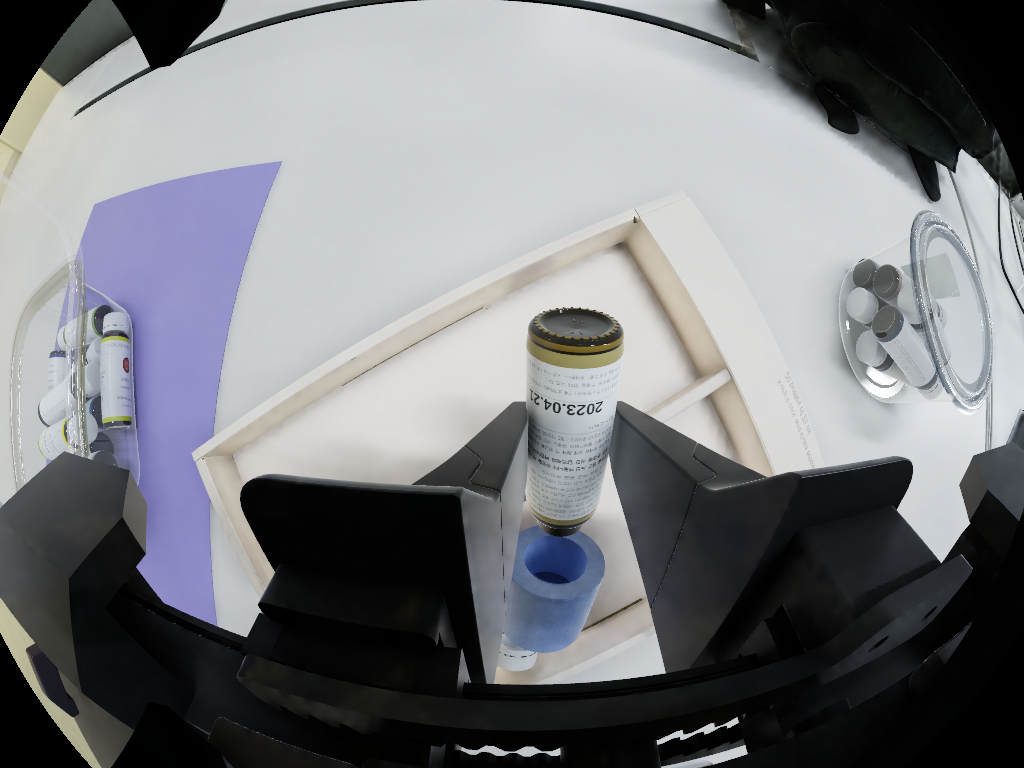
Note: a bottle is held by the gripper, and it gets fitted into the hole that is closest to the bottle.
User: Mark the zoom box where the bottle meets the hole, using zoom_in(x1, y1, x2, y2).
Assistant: zoom_in(370, 270, 770, 670)
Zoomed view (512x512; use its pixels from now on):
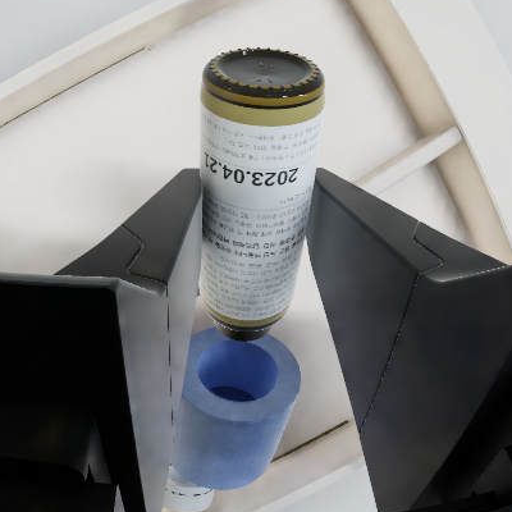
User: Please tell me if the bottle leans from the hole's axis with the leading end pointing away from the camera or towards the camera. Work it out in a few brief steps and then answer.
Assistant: Leading end at [243, 317]
50 mm back along its center line: [257, 157]
If it were straight, that would be at [276, 145]
The difference has a component of 12.8 px towards the camera
At about 1.97 px/mm, that's 12.8 / 1.97 = 6.5 mm
Its back end leans asin(6.5 / 50) = 7° that way, so its leading end points away from the camera
So: Away
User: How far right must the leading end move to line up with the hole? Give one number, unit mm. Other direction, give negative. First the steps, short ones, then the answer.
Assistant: Leading end at [243, 317], hole at [237, 369]
Gap along the axis ≈ 24.4 mm
Pushed straight in, it lands at [231, 375]
Its miss has a component of 5.4 px left
Scale that way ≈ 3.36 px/mm
Offset = 5.4 / 3.36 = 1.6 mm
So: +1.6
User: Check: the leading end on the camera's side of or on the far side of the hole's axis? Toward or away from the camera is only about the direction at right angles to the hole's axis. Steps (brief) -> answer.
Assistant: Leading end at [243, 317], hole at [237, 369]
Gap along the axis ≈ 24.4 mm
Pushed straight in, it lands at [231, 375]
Its miss has a component of 6.7 px towards the camera
Scale that way ≈ 2.5 px/mm
Offset = 6.7 / 2.5 = 2.7 mm
So: Camera's side
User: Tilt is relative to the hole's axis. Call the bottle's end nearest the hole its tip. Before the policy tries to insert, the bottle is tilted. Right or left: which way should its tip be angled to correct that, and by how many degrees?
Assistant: Left, 4 degrees
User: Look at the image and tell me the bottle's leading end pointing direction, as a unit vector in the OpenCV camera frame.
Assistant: [0.02, 0.86, 0.52]
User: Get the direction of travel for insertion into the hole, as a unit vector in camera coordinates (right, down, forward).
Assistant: [-0.07, 0.91, 0.42]
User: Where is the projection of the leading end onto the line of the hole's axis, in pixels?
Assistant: [251, 312]
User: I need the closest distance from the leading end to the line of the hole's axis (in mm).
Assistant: 3.1
